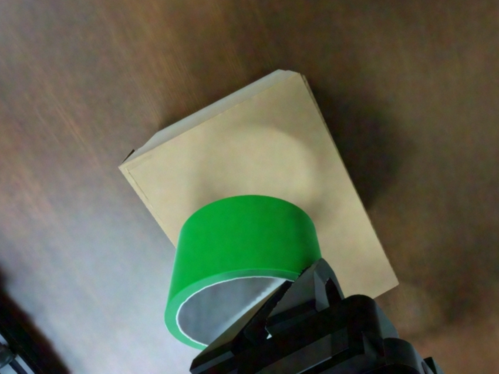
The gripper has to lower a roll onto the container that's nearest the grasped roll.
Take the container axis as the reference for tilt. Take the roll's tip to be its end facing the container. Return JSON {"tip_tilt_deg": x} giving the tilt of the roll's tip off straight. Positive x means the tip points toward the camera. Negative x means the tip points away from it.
{"tip_tilt_deg": 21}
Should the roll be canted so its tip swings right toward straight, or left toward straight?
Left
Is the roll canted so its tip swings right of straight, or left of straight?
Right
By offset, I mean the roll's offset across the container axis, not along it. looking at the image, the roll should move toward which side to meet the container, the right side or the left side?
the right side
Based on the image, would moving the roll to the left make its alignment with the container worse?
Yes
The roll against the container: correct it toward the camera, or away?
away
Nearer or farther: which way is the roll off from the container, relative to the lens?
Nearer
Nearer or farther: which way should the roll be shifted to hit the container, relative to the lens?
Farther
